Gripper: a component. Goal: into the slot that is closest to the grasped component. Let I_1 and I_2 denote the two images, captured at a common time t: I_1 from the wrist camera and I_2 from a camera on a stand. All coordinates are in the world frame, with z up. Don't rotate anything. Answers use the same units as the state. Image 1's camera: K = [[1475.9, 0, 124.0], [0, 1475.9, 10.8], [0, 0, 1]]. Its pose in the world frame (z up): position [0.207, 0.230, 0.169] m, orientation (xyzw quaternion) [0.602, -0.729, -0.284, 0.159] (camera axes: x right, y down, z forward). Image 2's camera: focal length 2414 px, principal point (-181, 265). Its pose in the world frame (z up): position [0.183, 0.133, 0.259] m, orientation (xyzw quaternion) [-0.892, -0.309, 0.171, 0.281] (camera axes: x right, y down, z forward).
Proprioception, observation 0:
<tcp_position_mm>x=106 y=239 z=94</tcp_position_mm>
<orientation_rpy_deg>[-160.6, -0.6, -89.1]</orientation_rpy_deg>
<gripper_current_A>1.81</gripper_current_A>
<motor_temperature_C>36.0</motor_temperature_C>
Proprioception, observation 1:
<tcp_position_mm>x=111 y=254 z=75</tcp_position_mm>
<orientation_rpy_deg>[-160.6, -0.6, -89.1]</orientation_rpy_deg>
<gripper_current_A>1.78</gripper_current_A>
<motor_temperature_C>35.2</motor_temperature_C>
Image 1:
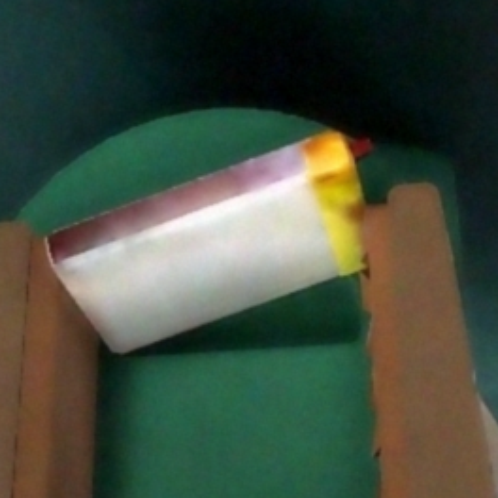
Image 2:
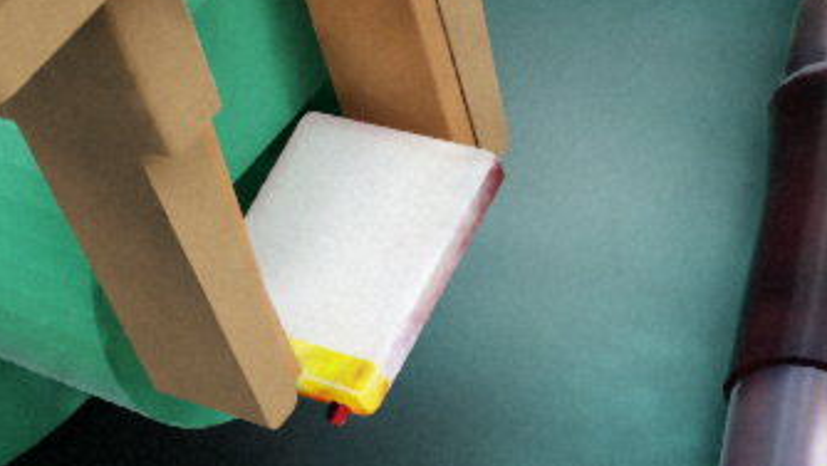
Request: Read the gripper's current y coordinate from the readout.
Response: 254 mm

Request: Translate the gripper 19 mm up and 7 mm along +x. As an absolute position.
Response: x=118 y=254 z=94

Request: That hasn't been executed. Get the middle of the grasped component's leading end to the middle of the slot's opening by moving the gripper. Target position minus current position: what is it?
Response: x=-1 y=4 z=1

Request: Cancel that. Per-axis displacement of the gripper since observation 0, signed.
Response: x=5 y=15 z=-19
